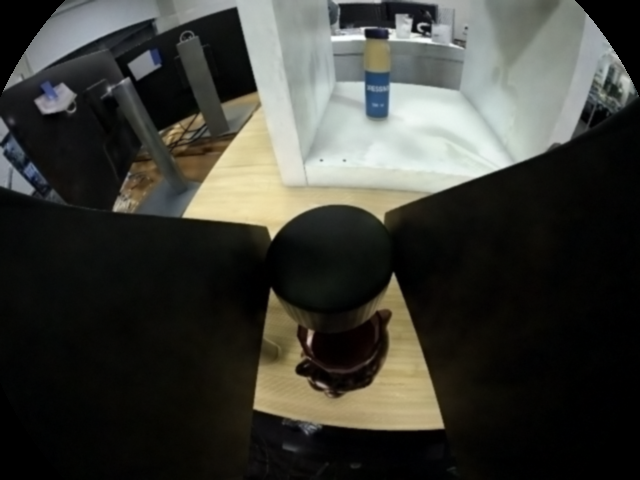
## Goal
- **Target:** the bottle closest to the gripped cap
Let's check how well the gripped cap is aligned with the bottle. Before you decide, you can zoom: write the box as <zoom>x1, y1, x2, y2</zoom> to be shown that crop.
<zoom>230, 180, 480, 430</zoom>
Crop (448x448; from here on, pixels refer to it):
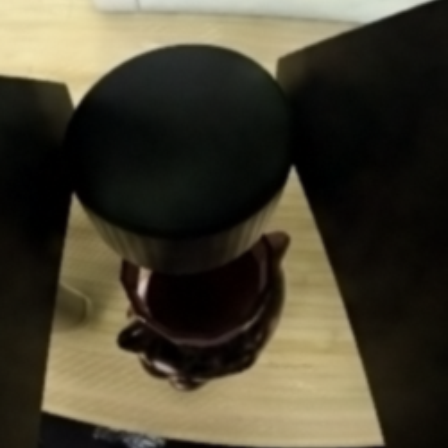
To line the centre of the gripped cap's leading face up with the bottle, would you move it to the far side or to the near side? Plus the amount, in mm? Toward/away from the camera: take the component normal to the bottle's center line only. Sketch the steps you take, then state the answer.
Bottom at (182, 178), bottle at (196, 264)
Gap along the axis ≈ 17.5 mm
Pushed straight on, it lands at (187, 211)
Its miss has a component of 53.1 px to the far side
Scale that way ≈ 4.18 px/mm
Offset = 53.1 / 4.18 = 12.7 mm
=> near side, 12.7 mm
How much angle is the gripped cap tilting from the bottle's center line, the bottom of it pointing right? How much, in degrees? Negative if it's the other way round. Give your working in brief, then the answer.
Bottom at (182, 178)
20 mm back along its center line: (175, 121)
If it were straight, that would be at (174, 120)
The difference has a component of 0.9 px right
At about 6.47 px/mm, that's 0.9 / 6.47 = 0.1 mm
Its tail end leans asin(0.1 / 20) = 0° that way
=> 0
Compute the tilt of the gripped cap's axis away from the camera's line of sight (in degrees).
26°
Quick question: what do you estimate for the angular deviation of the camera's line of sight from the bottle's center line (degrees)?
15°
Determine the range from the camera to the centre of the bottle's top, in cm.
9.6 cm
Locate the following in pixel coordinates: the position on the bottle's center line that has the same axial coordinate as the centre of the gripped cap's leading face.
(192, 239)
